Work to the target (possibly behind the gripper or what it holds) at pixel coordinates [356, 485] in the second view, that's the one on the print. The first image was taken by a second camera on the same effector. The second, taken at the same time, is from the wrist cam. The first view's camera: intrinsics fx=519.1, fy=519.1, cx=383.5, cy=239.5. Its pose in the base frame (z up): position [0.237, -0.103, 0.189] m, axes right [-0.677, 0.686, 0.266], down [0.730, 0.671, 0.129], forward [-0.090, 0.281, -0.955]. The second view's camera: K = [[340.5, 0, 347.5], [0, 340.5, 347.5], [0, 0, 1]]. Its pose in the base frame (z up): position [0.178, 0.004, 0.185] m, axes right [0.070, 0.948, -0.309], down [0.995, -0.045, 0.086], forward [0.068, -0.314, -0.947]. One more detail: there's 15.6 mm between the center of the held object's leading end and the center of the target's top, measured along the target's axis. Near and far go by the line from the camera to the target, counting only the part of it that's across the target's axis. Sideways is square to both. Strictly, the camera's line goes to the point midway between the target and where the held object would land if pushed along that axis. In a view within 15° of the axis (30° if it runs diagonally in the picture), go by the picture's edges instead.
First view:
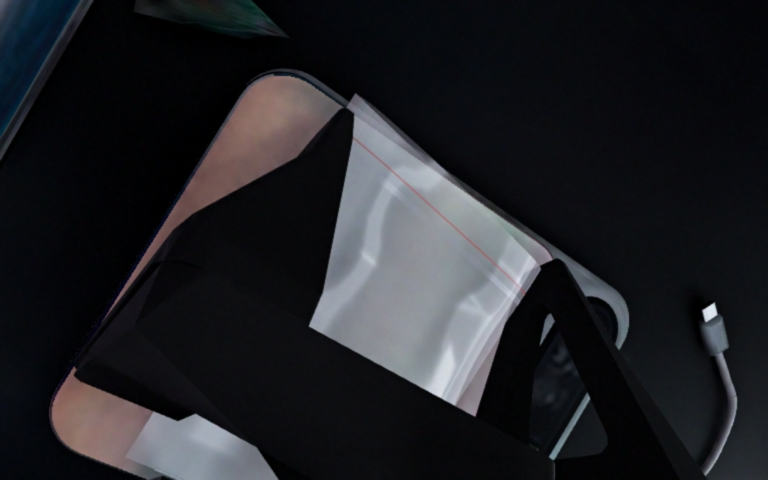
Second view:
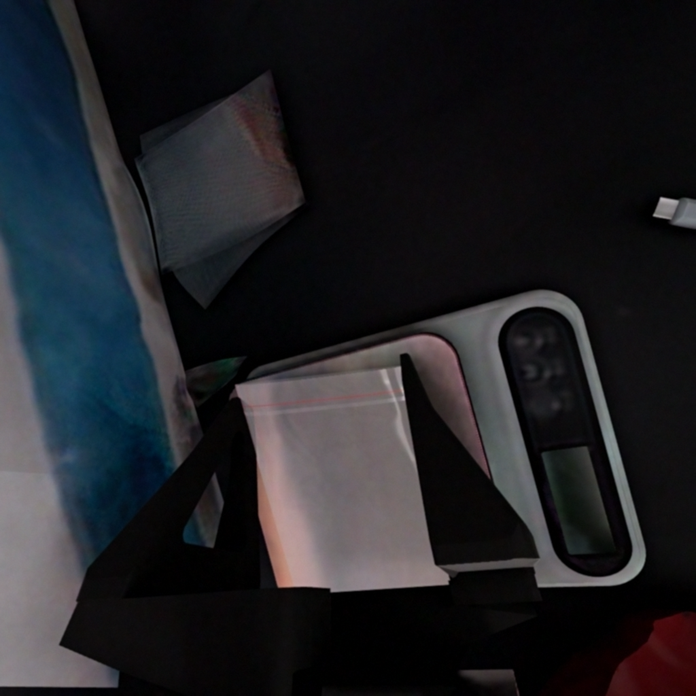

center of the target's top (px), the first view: (332, 339)
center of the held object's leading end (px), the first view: (356, 345)
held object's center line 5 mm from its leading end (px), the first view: (361, 352)
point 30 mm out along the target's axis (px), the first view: (352, 375)
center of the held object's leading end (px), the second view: (347, 490)
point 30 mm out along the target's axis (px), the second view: (335, 519)
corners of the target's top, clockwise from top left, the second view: (221, 386), (450, 324), (527, 610), (282, 610)
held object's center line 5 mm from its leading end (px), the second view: (344, 496)
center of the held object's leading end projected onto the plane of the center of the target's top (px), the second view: (357, 474)
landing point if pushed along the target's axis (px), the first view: (346, 329)
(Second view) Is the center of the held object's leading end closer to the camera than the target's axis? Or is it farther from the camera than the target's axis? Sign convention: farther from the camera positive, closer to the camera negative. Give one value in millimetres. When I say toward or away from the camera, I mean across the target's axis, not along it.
-5
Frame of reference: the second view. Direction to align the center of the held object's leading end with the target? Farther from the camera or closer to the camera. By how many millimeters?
5 mm farther
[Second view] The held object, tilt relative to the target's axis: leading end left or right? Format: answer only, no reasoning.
left
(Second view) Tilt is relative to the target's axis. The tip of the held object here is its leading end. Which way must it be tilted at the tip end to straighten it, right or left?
right
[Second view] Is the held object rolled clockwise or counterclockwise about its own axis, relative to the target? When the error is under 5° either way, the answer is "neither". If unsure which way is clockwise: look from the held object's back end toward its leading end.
neither
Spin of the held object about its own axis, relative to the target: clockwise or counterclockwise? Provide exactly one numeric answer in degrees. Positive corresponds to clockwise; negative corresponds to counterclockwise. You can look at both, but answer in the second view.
0.8
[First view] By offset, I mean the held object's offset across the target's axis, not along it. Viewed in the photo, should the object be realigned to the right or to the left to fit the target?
Left
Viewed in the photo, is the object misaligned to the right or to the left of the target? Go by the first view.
Right
